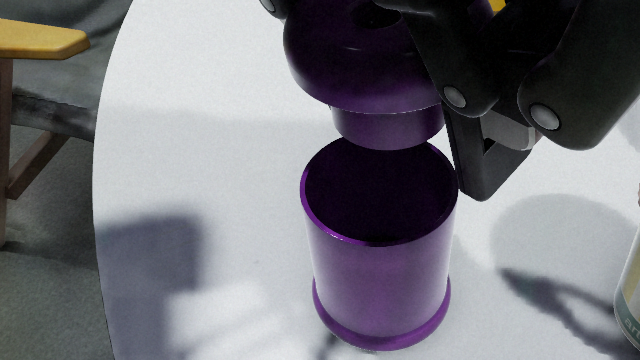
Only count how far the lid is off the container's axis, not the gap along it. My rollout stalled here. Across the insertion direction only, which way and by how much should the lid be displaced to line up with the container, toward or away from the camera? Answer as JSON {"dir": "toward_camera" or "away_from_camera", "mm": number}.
{"dir": "toward_camera", "mm": 5.9}
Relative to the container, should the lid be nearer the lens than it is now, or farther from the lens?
Nearer
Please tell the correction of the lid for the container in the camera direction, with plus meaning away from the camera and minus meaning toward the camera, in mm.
-5.9 mm
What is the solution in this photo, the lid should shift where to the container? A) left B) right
A
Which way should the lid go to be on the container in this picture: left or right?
left
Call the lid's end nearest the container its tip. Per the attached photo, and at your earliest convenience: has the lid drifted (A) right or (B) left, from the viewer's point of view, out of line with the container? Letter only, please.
A
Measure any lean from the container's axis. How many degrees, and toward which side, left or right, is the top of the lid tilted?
2 degrees, left
